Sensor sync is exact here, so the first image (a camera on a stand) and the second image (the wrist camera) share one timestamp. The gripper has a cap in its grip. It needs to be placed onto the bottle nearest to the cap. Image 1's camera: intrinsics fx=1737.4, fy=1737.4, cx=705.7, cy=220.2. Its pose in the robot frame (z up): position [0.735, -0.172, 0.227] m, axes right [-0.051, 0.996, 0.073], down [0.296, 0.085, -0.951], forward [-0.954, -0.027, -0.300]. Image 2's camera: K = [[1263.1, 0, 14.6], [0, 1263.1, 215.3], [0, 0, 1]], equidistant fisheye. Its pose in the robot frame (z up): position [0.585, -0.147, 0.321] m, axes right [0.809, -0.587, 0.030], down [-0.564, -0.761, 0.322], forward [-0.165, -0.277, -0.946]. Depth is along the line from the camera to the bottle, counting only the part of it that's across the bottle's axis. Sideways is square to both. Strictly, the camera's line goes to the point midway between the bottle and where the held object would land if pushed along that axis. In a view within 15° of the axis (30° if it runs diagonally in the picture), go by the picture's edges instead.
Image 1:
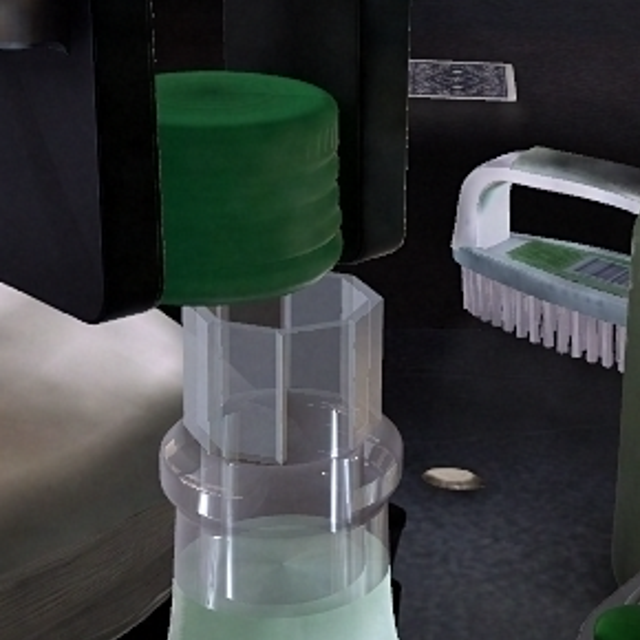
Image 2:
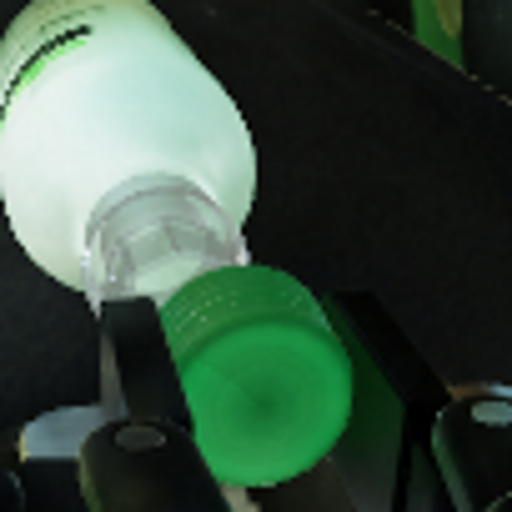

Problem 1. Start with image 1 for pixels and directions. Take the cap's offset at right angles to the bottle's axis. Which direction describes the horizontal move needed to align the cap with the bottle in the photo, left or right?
Right

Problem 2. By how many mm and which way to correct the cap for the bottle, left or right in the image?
6.9 mm right

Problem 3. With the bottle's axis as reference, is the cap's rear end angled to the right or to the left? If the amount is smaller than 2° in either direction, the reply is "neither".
neither

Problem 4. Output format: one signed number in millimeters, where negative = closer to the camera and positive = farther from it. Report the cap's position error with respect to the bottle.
-1.8

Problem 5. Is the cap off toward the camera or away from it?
toward
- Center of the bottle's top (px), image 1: [283, 298]
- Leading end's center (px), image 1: [213, 268]
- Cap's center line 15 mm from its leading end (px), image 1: [210, 124]
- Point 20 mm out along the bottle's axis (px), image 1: [283, 112]
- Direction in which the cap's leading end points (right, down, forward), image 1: [-0.06, 0.95, 0.30]
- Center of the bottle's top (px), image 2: [183, 316]
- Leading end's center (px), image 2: [234, 345]
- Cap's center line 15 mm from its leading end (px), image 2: [257, 395]
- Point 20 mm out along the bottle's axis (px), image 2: [208, 379]
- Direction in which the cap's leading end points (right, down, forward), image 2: [-0.04, -0.33, 0.94]
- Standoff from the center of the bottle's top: 4.1 mm
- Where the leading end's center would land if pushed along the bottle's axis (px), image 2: [228, 333]
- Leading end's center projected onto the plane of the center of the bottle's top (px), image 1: [214, 306]

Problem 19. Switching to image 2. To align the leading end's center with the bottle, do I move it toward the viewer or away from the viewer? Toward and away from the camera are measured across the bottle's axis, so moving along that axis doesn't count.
Toward

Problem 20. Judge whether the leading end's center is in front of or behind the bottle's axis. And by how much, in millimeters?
Behind, 5.1 mm
